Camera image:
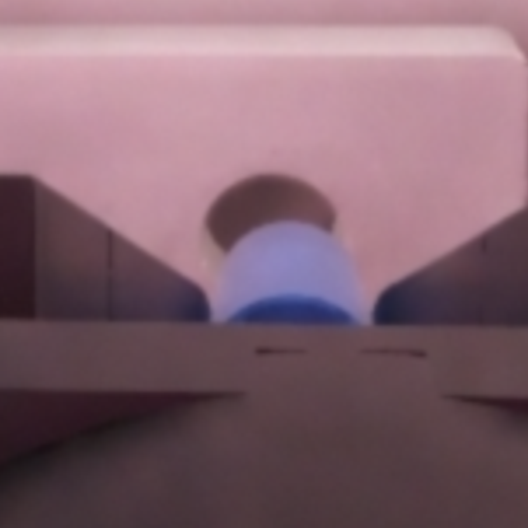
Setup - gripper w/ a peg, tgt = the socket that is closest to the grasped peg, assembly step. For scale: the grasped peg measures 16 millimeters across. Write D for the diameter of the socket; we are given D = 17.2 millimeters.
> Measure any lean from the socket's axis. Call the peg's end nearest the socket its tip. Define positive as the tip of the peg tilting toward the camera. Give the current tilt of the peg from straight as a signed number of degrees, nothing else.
-12
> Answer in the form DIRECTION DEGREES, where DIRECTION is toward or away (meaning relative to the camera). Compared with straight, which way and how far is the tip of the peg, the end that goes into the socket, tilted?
away 12
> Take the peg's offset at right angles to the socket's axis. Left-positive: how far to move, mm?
1.8 mm
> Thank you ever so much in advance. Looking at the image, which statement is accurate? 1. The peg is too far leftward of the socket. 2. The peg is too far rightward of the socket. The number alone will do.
2
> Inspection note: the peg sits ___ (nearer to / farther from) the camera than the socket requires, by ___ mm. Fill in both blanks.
Nearer to, 1.5 mm
